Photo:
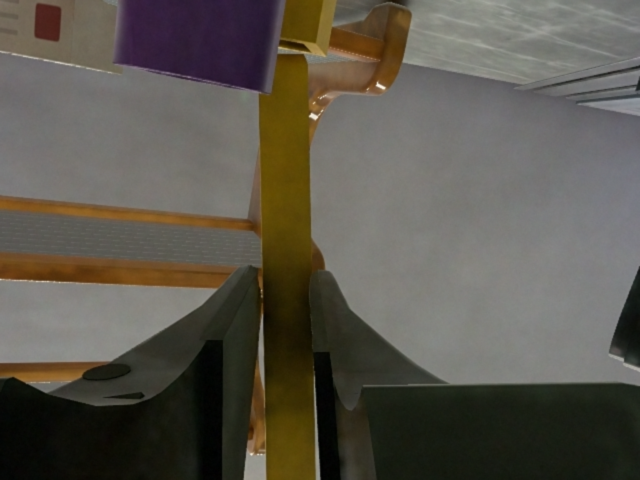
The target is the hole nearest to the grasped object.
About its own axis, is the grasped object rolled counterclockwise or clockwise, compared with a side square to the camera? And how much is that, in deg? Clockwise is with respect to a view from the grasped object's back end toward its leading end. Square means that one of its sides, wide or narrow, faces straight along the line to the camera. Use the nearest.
Clockwise, 1 degree
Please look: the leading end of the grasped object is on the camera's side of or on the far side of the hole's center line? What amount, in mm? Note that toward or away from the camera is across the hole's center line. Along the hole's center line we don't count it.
Hard to tell from this view: probably between 7.0 mm to the camera's side and 4.0 mm to the far side. A closer look or another angle would help.
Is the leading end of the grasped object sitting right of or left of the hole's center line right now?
Right
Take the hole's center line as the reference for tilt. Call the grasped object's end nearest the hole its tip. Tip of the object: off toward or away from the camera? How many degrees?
Away, 15°
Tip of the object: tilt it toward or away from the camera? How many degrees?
Toward, 15°
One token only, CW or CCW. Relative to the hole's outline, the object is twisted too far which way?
CW
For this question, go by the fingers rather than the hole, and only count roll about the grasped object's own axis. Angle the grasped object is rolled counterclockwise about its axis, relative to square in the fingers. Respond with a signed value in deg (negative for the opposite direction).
-5
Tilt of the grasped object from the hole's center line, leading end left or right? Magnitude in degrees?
Left, 10 degrees
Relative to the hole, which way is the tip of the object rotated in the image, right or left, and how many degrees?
Left, 10 degrees
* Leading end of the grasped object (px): (282, 60)
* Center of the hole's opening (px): (278, 43)
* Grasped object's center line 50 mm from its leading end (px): (285, 230)
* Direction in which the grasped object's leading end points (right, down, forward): [-0.02, -1.00, 0.00]
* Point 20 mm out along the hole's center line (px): (267, 112)
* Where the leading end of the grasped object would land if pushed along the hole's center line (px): (284, 44)
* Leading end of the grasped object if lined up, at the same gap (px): (275, 59)
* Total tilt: 18 degrees
